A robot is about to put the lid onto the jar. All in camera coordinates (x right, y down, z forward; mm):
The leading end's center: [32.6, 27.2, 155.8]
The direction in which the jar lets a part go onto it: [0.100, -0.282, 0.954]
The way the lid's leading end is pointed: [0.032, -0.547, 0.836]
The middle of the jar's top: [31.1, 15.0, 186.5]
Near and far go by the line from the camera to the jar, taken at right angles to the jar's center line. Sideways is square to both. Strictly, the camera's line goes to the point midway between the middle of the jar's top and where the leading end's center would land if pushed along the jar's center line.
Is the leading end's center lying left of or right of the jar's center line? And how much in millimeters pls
Right, 3.9 mm

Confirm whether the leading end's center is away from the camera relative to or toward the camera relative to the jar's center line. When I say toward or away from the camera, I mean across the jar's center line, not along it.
Away

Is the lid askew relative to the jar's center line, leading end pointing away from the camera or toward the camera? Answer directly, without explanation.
Toward
